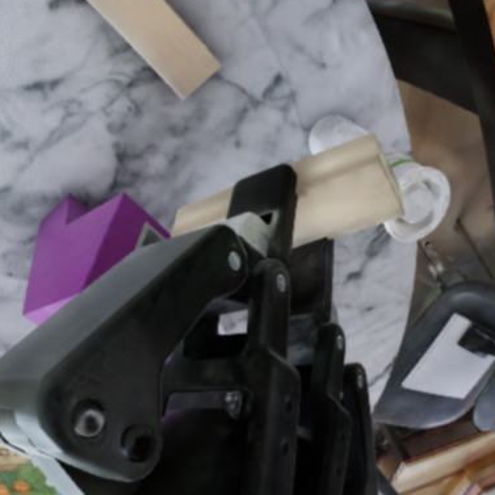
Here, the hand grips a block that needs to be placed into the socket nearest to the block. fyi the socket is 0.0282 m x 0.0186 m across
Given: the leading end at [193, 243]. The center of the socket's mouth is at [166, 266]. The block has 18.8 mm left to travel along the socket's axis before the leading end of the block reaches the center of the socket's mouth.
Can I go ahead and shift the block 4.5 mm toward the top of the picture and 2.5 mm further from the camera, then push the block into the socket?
Not yet. That move goes the wrong way. Tilt the block's back end 4.0° nearer to the camera, pivoting on its leading end. Turn it 2.2° clockwise, as seen from its back end. Shift the block 4.5 mm toward the bottom of the picture and 2.5 mm further from the camera. Then guide it straight in.

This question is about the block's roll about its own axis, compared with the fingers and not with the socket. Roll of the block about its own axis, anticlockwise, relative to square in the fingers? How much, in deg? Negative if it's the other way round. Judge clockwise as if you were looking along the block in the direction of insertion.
-1.0

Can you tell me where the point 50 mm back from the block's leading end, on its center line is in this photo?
[317, 199]

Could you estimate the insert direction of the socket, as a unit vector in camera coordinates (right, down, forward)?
[-0.78, 0.29, 0.55]

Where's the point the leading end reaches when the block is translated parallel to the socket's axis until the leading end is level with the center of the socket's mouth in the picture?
[158, 256]

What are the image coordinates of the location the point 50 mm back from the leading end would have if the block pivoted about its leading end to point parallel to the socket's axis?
[312, 197]

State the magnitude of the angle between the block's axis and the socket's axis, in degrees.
4.2°
